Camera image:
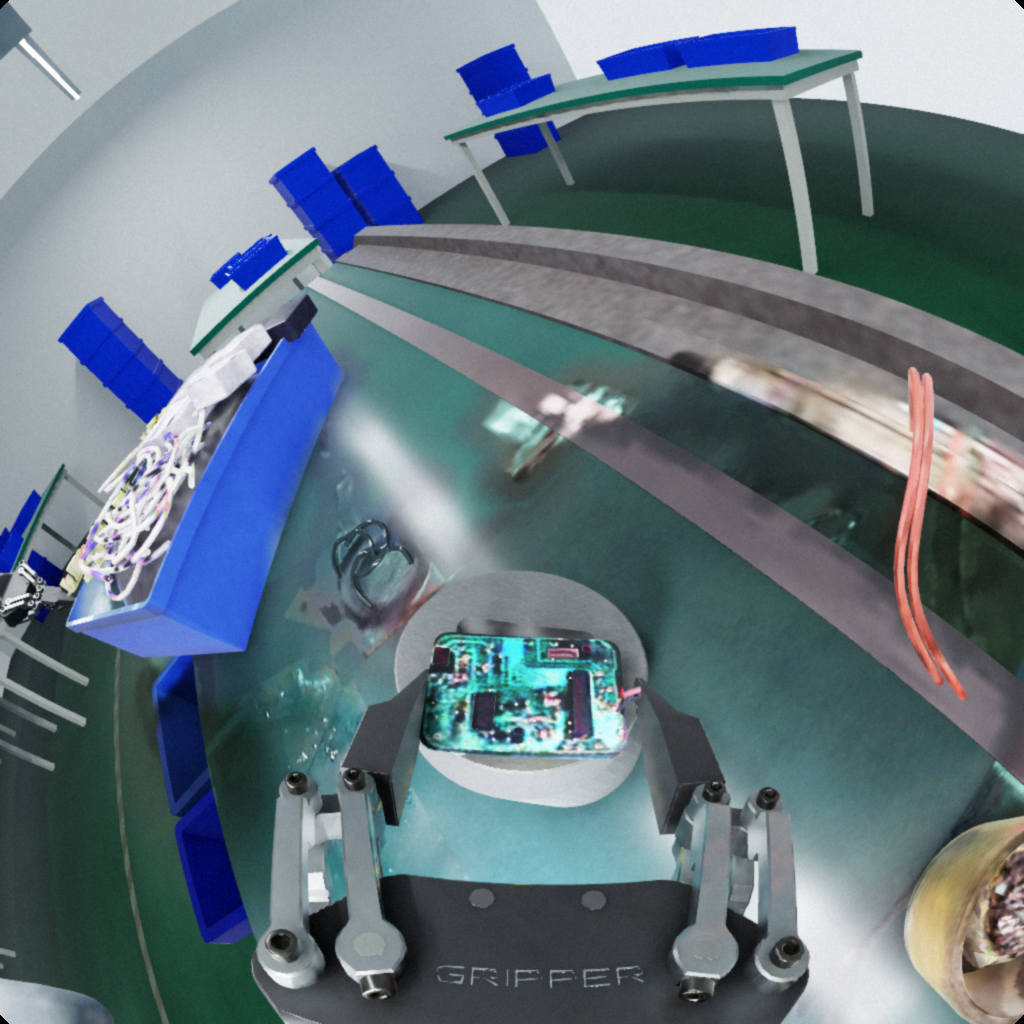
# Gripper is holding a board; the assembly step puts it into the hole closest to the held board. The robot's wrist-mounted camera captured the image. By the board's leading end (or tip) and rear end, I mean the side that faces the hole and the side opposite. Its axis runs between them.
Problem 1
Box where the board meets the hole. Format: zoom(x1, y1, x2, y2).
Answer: zoom(290, 554, 760, 1024)
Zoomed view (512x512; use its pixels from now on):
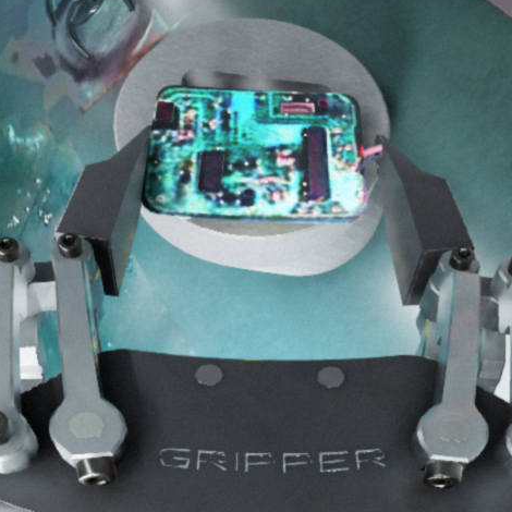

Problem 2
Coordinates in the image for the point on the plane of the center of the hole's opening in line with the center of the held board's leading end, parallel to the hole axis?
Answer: (255, 193)

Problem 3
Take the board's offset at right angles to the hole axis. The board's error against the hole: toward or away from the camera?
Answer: Toward

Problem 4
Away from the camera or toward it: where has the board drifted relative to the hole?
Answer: Toward it

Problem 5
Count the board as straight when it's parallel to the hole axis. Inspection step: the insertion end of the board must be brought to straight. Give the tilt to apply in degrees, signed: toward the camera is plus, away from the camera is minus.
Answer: 7°

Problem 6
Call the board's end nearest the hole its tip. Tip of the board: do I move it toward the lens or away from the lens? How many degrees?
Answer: Toward the lens, 7°

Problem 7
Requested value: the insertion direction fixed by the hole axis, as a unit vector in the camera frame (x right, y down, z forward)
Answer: [-0.03, 0.81, 0.59]

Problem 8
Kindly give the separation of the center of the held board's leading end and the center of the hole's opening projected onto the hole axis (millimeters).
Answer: 7.2 mm

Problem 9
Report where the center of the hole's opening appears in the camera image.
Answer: (253, 111)

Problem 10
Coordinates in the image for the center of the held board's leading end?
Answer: (256, 183)

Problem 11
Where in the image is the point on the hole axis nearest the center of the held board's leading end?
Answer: (254, 99)
